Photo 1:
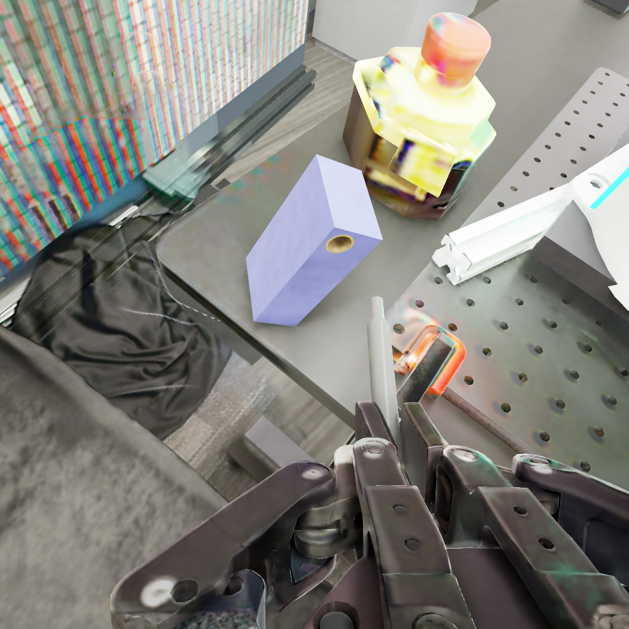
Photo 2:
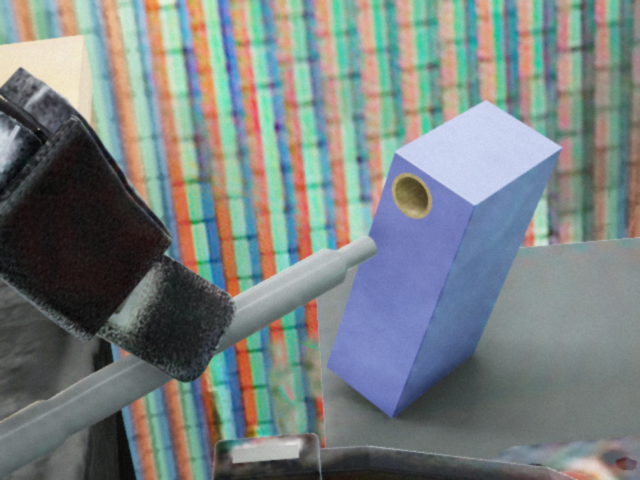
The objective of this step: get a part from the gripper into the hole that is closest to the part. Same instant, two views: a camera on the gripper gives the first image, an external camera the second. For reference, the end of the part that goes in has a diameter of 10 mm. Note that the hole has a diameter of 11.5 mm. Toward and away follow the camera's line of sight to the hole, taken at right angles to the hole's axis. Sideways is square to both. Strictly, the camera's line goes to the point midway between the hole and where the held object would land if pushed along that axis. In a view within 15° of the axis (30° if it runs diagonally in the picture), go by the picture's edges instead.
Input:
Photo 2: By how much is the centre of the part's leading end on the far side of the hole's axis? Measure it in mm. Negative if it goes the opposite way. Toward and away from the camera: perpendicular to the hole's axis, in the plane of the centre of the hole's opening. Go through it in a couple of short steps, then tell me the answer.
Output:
Photo 2: leading end at (369, 245), hole at (411, 195)
Photo 1: leading end at (375, 299), hole at (339, 244)
Let g be the gap along the axis, d the offset away from photo 2's camera, and s the offset downward in photo 2
s ≈ 5.3 mm
In photo 2 it looks 16.1 mm out along the axis: 0.68 g + 0.73 d - 0.01 s = 16.1
In photo 1 it looks 9.6 mm across the axis (right is positive): -0.96 d + 0.29 s = 9.6
Solving: g = 32.8 mm, d = -8.4 mm
So: -8.4
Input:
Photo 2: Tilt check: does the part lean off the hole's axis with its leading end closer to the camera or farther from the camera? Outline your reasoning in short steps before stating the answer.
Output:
Leading end at (369, 245)
50 mm back along its center line: (216, 330)
If it were straight, that would be at (237, 329)
The difference has a component of 19.9 px farther from the camera
At about 2.53 px/mm, that's 19.9 / 2.53 = 7.9 mm
Its rear end leans asin(7.9 / 50) = 9° that way, so its leading end points closer to the camera
So: closer
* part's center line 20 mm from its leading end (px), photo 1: (379, 340)
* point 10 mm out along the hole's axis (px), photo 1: (344, 260)
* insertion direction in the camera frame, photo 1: [-0.17, -0.86, 0.48]
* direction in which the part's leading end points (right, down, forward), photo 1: [-0.01, -0.89, 0.45]
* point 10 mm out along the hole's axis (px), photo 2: (390, 208)
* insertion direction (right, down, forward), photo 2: [0.64, -0.38, 0.67]
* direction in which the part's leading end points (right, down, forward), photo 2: [0.74, -0.40, 0.54]
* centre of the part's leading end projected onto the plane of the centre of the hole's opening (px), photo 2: (440, 200)
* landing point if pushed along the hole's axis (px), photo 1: (359, 242)
